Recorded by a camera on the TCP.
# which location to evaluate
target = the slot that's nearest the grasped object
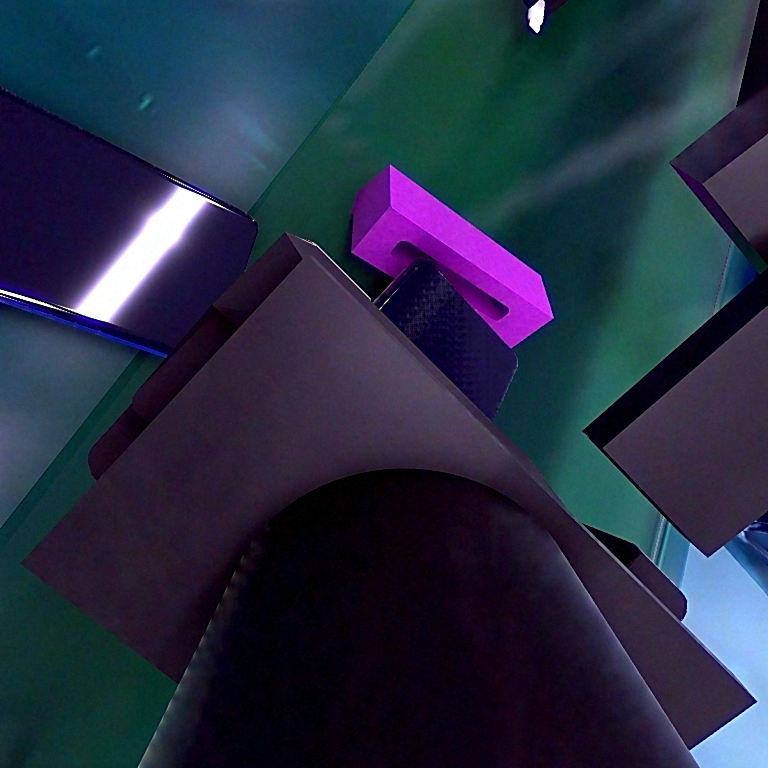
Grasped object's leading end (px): (468, 310)
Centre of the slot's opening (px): (453, 283)
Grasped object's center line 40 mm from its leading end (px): (438, 356)
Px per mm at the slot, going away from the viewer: 1.5
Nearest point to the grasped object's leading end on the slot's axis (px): (457, 307)
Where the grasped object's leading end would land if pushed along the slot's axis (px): (464, 286)
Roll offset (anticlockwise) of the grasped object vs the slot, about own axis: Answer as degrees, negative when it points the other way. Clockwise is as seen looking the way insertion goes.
0
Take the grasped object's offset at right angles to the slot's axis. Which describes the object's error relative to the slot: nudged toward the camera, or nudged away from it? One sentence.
It's nudged away from the camera.
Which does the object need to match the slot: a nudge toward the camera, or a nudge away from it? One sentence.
It needs a nudge toward the camera.
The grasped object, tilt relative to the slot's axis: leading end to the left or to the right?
Right
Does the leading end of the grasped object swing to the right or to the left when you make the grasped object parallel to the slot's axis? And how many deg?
Left, 23 degrees
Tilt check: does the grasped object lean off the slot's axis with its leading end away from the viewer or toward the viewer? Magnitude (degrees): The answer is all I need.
Away, 16 degrees
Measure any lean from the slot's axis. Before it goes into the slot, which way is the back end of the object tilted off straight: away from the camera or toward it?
The back end is tilted 16° toward the camera.
